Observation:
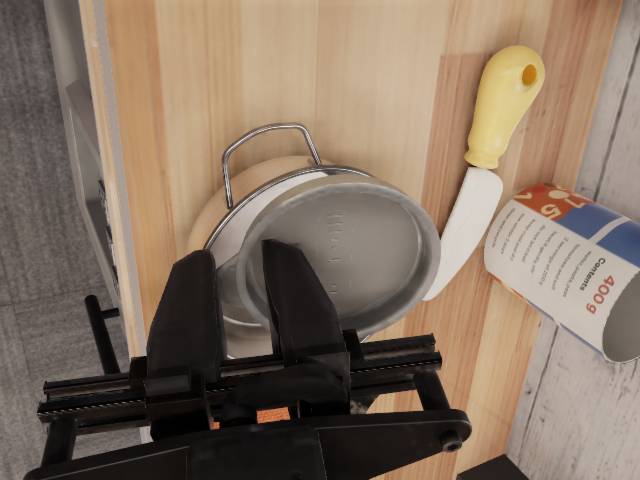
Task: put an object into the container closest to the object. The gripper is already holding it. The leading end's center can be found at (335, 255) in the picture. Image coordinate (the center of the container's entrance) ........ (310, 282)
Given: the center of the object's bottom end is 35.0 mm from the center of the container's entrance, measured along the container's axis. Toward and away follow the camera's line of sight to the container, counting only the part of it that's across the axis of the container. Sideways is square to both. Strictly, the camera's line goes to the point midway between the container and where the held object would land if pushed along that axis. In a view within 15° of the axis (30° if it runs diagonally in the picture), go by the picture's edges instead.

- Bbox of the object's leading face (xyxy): [240, 173, 427, 322]
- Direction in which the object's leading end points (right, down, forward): [-0.15, -0.61, 0.78]
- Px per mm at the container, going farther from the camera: 1.9
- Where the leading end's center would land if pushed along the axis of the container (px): (290, 211)
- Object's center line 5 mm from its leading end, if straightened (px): (342, 262)
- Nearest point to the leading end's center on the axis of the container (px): (354, 331)

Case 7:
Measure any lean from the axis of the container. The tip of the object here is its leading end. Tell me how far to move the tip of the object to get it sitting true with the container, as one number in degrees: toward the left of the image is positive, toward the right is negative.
19.5°

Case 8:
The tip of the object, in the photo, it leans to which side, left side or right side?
right

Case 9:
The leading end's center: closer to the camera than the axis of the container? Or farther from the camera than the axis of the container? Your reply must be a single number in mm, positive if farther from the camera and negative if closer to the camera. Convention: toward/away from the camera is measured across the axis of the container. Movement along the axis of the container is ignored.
-32

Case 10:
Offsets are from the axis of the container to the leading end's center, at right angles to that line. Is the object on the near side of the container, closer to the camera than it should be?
Yes
